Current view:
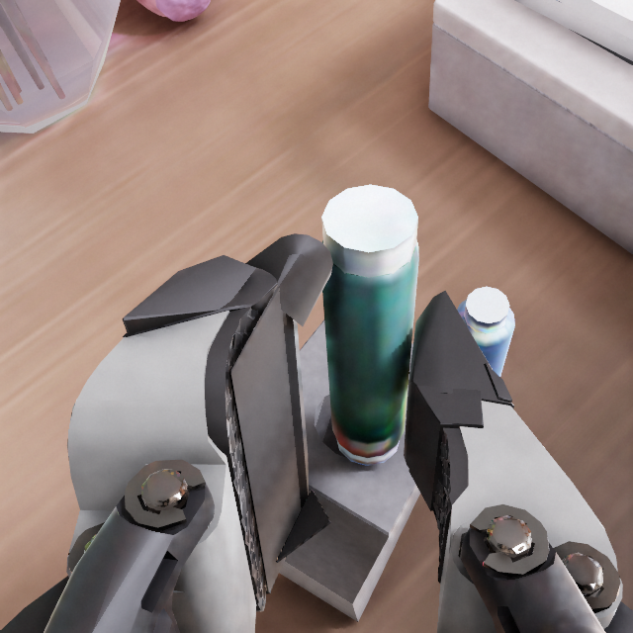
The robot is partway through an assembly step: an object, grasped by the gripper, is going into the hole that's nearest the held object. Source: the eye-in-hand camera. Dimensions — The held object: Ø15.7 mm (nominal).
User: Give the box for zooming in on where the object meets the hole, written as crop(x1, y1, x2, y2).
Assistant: crop(210, 200, 580, 570)
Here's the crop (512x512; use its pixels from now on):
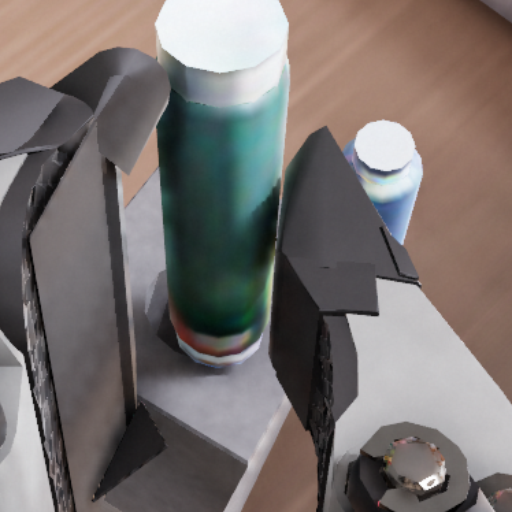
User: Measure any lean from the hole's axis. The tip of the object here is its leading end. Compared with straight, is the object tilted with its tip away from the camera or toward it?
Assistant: It's tilted with its tip away from the camera.
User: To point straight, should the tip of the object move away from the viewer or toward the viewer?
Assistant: toward
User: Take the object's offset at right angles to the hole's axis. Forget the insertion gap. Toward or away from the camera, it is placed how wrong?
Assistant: Too much toward the camera
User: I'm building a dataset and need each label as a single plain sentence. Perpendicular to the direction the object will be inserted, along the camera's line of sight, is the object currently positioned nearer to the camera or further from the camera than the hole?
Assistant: It is positioned nearer to the camera.
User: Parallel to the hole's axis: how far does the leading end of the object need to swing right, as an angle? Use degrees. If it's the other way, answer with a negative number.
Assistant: -10.3
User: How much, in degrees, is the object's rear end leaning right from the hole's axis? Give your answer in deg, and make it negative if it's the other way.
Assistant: -10.3
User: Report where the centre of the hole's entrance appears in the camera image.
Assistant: (202, 309)
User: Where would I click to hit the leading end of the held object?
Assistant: (219, 327)
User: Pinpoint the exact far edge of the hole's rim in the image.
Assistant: (219, 266)
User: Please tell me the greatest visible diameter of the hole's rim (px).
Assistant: 119
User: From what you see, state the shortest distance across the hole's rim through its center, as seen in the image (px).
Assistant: 94
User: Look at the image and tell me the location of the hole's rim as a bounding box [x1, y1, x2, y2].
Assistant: [145, 262, 259, 360]
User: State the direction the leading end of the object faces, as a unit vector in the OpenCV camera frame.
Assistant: [0.05, 0.62, 0.79]
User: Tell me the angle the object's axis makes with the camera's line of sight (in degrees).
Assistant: 28.7
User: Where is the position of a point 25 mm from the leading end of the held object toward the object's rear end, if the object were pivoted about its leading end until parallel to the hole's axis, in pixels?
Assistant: (257, 231)
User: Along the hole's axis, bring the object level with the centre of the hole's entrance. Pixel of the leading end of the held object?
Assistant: (214, 337)
